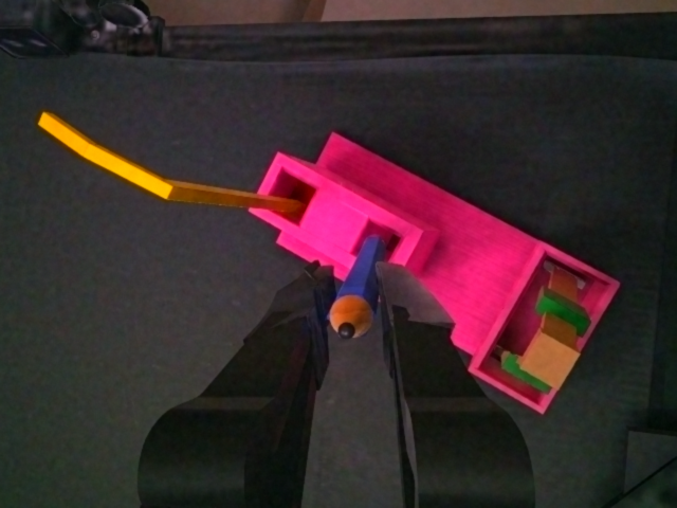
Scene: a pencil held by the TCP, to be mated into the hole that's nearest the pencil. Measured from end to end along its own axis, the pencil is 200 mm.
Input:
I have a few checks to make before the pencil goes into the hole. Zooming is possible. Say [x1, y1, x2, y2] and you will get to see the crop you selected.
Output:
[310, 200, 420, 310]
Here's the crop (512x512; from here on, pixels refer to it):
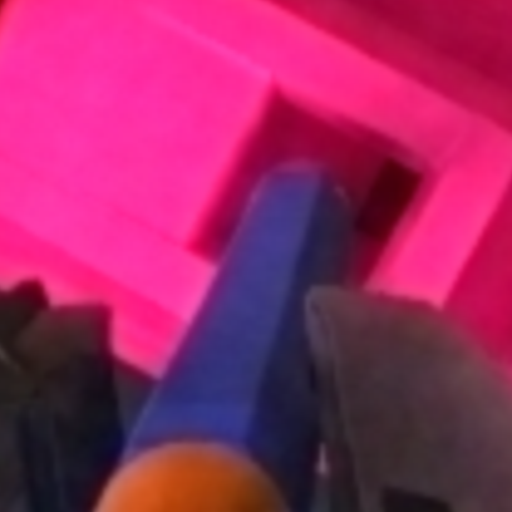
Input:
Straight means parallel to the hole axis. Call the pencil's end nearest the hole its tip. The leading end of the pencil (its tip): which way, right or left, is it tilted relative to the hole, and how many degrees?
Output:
Left, 9°
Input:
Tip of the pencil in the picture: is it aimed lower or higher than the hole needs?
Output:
higher
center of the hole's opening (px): (312, 208)
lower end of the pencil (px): (302, 209)
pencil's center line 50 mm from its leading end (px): (285, 259)
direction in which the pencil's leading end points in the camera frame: [0.08, -0.10, 0.99]
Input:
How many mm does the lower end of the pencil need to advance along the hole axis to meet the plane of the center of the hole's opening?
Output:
Unclear when looking along the axis: about 0 to 22 mm. A side view would help.
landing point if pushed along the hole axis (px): (311, 208)
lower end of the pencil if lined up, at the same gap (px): (302, 209)
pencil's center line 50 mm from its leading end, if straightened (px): (193, 216)
